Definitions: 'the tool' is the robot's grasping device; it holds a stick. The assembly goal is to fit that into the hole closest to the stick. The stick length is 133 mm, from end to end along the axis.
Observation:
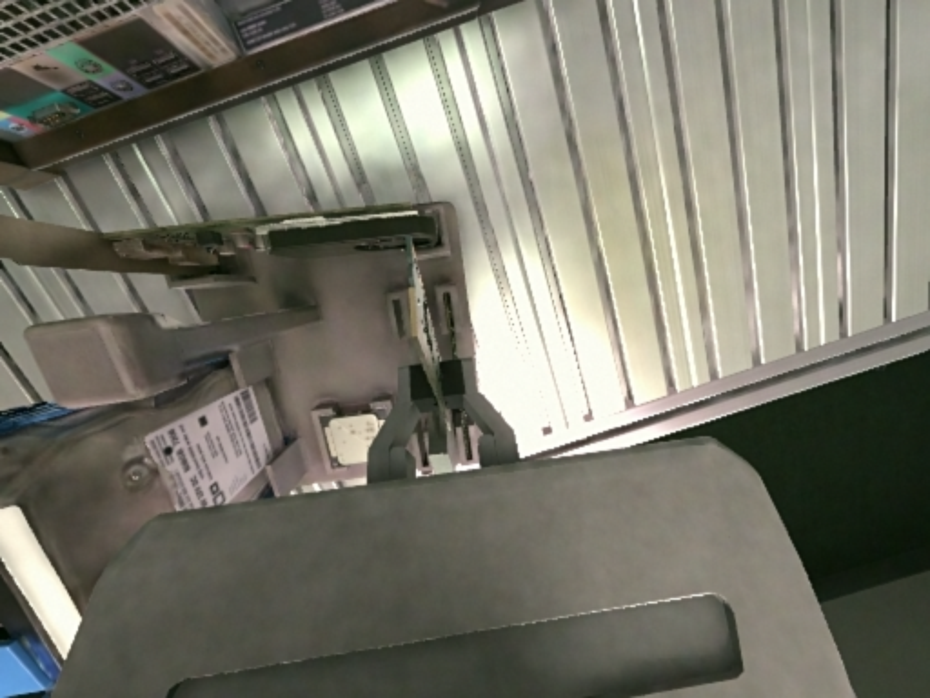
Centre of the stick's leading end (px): [447, 406]
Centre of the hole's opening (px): [436, 414]
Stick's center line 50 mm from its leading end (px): [441, 384]
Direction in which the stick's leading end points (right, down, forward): [0.01, 0.41, 0.91]
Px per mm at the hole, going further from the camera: 1.3
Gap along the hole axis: 5 mm
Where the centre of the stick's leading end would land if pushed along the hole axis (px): [448, 410]

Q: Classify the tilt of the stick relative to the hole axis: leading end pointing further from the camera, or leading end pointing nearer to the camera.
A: Further
